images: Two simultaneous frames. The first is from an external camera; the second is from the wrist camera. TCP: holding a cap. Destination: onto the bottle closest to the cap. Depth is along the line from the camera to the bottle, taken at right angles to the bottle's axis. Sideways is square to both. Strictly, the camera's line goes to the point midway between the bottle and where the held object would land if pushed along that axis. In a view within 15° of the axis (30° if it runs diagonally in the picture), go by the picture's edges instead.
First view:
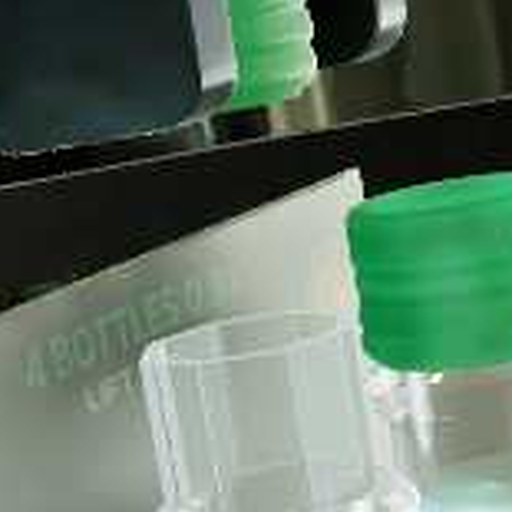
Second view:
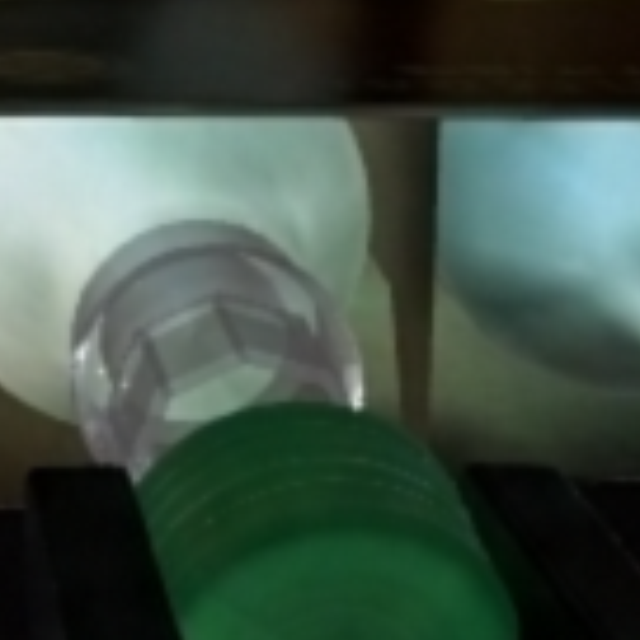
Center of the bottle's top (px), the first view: [248, 335]
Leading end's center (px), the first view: [172, 105]
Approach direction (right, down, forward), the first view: [0.18, 0.97, 0.19]
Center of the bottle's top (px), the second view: [251, 462]
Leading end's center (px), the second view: [281, 545]
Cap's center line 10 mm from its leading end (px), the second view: [309, 617]
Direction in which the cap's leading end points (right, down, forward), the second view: [0.03, -0.40, 0.92]
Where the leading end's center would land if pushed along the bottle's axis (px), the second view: [233, 434]
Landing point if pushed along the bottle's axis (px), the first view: [215, 341]
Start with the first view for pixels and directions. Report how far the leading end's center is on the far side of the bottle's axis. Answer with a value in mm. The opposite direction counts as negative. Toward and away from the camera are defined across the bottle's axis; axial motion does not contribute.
0
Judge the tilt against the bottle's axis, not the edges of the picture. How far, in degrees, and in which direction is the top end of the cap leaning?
4.5° to the right
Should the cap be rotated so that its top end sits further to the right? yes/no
no
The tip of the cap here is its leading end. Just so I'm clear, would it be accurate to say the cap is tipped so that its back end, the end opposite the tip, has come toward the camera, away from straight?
Yes
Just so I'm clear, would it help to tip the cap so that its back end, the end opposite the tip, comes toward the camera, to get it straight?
No
